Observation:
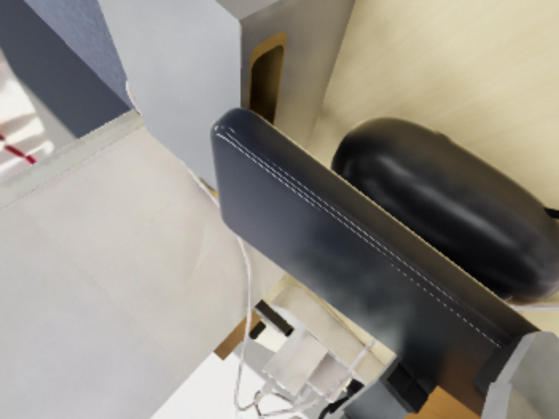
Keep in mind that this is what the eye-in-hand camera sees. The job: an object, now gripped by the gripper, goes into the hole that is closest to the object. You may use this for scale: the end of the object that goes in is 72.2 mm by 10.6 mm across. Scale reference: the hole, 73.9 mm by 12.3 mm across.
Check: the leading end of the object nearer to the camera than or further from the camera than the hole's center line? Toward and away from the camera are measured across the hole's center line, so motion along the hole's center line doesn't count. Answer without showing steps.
Nearer

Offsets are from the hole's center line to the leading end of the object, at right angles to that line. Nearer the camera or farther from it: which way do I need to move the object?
Farther from it.

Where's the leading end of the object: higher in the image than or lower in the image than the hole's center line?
Lower

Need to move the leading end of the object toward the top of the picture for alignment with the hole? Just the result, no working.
Yes

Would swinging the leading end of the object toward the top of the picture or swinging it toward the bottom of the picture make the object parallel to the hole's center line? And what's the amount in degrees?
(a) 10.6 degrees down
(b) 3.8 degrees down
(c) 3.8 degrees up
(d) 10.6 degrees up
c

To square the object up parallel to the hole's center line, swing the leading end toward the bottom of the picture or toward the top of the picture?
Up

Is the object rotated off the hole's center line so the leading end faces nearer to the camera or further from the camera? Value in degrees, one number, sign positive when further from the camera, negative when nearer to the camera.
-0.2
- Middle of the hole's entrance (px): (260, 130)
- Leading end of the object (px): (223, 172)
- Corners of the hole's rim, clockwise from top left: (252, 60), (284, 41), (265, 169), (245, 186)
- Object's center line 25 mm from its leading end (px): (283, 217)
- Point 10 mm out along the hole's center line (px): (282, 148)
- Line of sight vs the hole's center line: 68.9 degrees
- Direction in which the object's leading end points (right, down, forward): [-0.80, -0.60, -0.02]
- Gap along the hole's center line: 2.8 mm
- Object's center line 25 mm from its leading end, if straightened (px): (279, 221)
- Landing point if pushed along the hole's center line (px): (216, 166)
